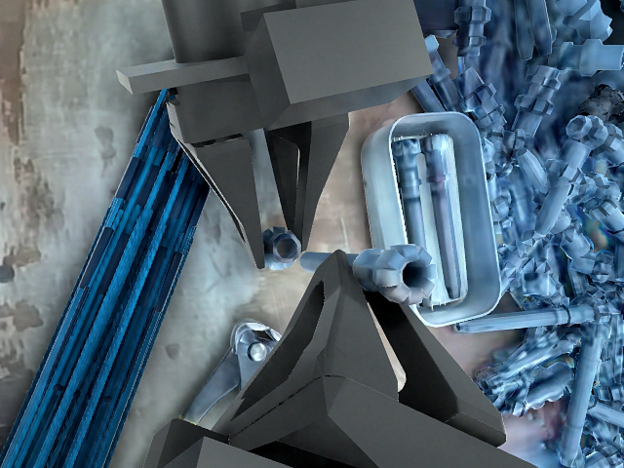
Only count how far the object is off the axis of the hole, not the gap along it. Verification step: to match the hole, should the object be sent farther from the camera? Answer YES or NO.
NO
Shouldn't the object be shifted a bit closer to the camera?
Yes
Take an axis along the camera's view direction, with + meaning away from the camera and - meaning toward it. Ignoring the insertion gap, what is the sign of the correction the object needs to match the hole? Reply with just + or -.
-
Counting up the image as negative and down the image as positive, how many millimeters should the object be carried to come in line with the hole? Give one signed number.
-5.9 mm
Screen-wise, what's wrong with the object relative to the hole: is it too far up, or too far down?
It's too far down on the screen.
